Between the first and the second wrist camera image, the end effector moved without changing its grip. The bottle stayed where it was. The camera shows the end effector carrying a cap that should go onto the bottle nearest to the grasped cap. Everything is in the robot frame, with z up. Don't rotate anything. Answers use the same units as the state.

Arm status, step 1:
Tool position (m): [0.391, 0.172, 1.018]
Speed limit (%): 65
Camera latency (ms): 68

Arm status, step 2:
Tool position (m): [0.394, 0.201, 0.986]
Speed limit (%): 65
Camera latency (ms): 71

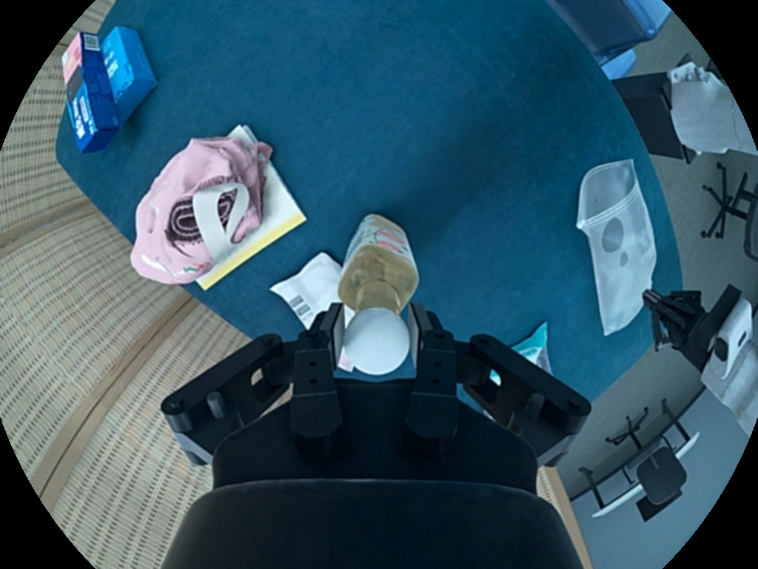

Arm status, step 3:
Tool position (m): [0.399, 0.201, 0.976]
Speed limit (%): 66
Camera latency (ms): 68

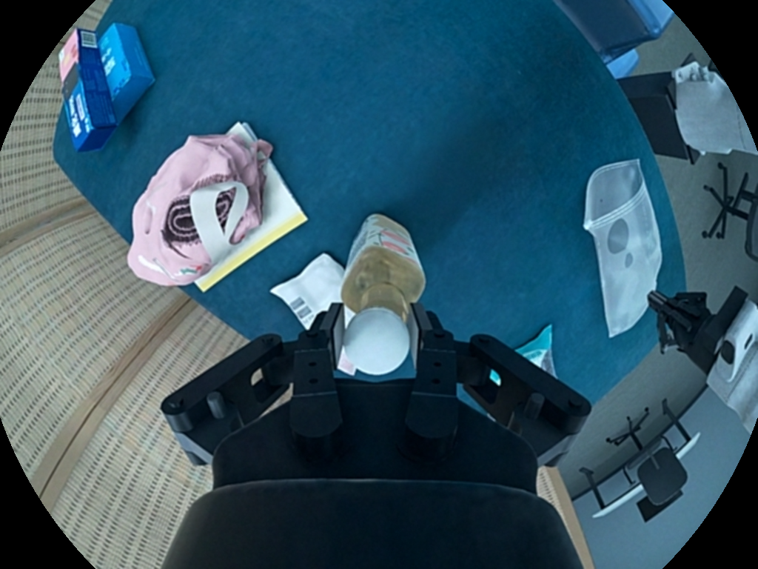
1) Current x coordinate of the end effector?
0.399

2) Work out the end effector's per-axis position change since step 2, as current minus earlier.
[0.005, 0.000, -0.010]

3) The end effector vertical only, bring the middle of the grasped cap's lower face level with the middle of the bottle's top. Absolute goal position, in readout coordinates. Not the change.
[0.399, 0.201, 0.957]
